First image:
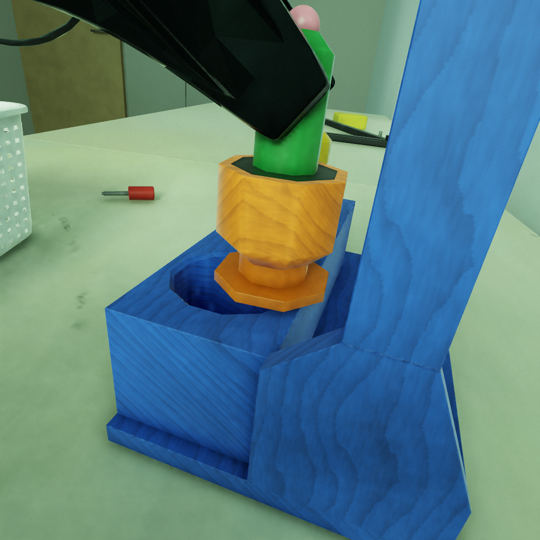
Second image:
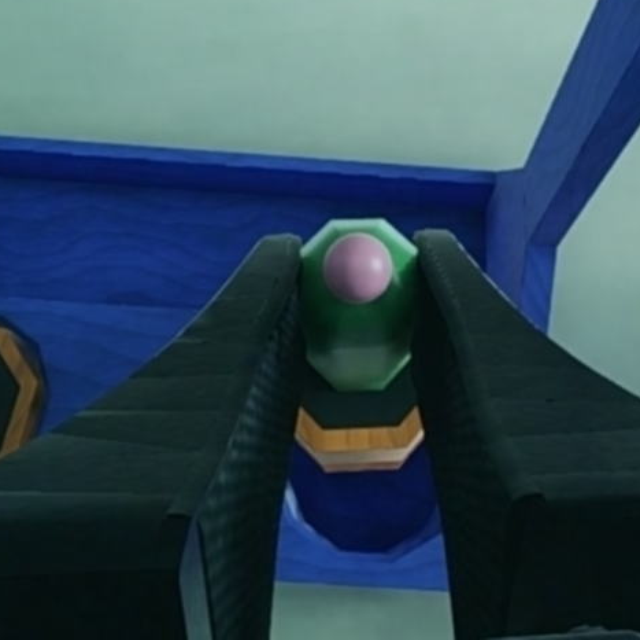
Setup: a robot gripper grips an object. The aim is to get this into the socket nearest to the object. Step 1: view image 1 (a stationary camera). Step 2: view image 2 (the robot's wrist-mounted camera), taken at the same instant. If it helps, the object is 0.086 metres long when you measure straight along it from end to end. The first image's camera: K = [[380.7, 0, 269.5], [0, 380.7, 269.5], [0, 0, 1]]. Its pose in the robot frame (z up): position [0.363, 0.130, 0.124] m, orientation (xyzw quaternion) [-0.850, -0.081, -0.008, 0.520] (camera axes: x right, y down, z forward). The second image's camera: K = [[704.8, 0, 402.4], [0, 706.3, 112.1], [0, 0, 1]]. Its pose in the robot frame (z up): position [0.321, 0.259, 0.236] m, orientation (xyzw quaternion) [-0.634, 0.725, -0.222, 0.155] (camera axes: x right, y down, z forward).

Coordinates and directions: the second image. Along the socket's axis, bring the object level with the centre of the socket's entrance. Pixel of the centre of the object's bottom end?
(360,379)
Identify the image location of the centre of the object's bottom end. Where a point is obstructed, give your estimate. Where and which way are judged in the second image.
(360,378)
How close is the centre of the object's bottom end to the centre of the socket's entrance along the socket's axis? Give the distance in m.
0.001 m
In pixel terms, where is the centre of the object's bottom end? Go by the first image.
(272,280)
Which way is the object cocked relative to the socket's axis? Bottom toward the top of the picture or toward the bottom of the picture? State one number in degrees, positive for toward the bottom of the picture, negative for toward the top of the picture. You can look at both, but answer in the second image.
0
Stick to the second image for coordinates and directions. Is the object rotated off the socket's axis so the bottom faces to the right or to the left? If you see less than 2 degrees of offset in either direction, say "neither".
neither
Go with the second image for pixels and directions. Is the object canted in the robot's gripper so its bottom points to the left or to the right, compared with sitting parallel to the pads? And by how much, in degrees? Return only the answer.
0 degrees
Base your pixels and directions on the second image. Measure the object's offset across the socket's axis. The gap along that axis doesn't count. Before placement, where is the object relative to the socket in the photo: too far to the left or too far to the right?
It's too far to the left.
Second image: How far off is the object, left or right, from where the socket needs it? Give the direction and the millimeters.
3 mm left
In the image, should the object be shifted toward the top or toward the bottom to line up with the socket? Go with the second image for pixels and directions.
Toward the bottom
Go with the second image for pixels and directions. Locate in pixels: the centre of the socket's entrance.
(371,442)
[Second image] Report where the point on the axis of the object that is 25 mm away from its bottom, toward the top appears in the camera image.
(359,355)
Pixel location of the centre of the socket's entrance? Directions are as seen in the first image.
(234,278)
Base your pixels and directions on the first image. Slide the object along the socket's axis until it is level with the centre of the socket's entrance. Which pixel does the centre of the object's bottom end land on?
(272,283)
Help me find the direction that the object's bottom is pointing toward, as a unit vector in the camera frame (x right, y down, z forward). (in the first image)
[-0.10, 0.89, 0.45]
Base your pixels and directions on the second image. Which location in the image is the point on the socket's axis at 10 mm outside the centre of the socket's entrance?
(372,437)
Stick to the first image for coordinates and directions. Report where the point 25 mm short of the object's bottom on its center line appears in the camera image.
(279,217)
